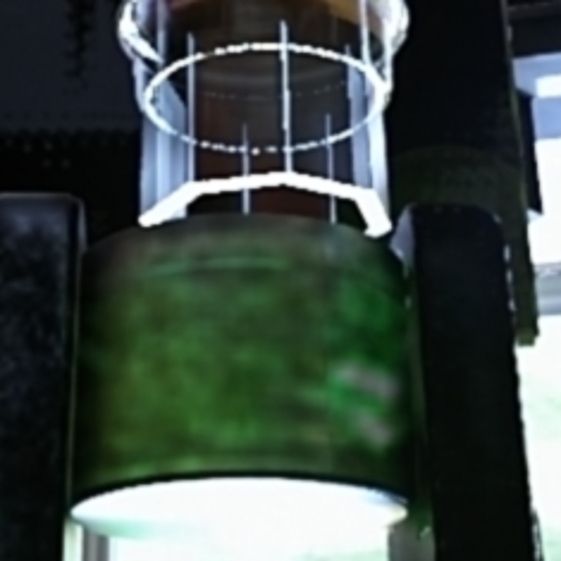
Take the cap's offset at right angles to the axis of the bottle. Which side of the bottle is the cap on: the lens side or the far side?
the lens side
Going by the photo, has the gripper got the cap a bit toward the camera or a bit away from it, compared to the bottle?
A bit toward the camera, 4.7 mm.
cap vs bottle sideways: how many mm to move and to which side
2.3 mm, right
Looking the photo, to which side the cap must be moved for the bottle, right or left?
Right
